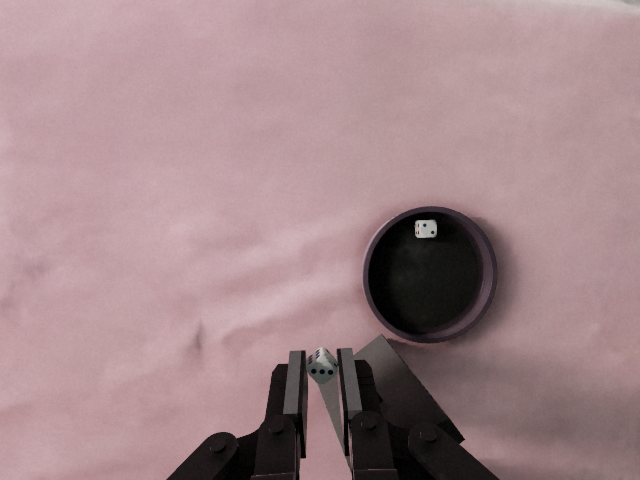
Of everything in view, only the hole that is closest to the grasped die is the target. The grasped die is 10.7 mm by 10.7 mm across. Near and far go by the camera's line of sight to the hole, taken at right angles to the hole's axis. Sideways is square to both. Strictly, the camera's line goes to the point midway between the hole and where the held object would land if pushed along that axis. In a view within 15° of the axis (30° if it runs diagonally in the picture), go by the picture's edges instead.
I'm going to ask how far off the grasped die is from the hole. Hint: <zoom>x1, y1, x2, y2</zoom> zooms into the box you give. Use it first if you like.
<zoom>280, 330, 430, 480</zoom>
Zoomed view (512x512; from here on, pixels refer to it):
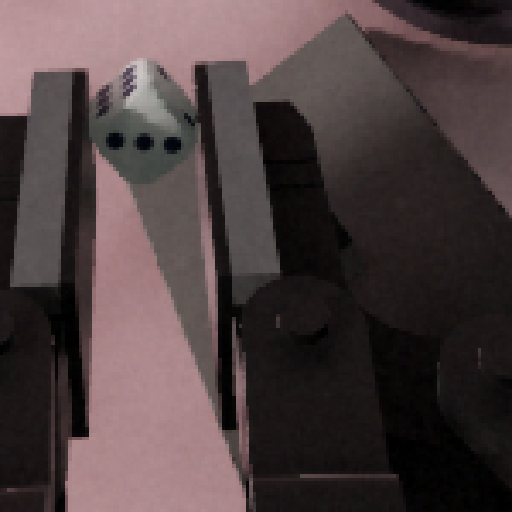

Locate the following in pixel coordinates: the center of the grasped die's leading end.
(169, 151)

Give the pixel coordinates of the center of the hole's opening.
(314, 265)

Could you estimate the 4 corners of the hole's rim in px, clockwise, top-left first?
(264, 264), (333, 210), (367, 266), (293, 324)

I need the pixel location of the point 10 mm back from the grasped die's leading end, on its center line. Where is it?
(119, 95)

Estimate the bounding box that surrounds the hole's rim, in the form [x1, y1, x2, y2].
[264, 210, 367, 324]

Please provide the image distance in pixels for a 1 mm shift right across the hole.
7.5

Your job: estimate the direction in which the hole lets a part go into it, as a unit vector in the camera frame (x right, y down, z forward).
[0.56, 0.76, 0.34]

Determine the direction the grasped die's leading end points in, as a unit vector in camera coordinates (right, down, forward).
[0.63, 0.76, 0.15]

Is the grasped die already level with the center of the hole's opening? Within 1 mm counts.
no

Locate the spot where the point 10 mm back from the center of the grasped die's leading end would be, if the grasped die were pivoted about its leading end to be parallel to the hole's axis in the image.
(125, 99)

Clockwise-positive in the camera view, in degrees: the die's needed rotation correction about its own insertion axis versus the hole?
-7°

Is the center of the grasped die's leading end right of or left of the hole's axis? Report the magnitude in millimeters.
left, 4.7 mm

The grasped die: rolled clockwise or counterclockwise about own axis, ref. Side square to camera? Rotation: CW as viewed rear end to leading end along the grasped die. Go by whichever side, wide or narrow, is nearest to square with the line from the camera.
clockwise

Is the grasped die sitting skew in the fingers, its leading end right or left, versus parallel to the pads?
right

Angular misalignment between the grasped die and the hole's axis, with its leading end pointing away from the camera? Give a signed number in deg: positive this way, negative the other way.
-11

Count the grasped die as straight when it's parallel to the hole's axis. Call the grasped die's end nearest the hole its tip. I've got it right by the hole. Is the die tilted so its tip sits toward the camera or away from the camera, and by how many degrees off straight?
Tip toward the camera, 11°
